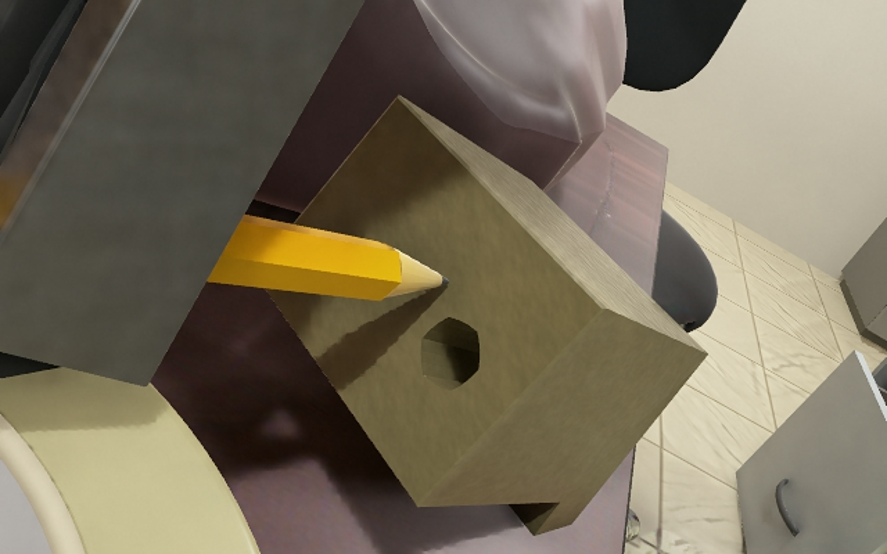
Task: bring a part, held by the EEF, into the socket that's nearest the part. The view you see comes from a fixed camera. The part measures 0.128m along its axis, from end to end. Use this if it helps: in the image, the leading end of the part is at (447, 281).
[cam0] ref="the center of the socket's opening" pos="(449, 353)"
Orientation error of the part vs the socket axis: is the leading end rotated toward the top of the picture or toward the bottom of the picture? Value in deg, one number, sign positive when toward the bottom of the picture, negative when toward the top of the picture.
-6.1
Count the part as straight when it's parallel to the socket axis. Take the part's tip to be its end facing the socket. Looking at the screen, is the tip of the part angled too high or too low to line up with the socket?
Too high
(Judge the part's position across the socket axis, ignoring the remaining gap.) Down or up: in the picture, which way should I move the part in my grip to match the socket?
down
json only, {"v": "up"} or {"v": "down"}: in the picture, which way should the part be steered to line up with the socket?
{"v": "down"}
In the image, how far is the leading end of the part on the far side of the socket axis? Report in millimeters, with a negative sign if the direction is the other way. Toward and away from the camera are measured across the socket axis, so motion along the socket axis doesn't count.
3.8
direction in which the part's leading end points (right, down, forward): [0.54, 0.09, 0.84]
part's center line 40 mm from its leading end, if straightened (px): (262, 213)
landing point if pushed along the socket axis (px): (448, 282)
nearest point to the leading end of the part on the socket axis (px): (448, 353)
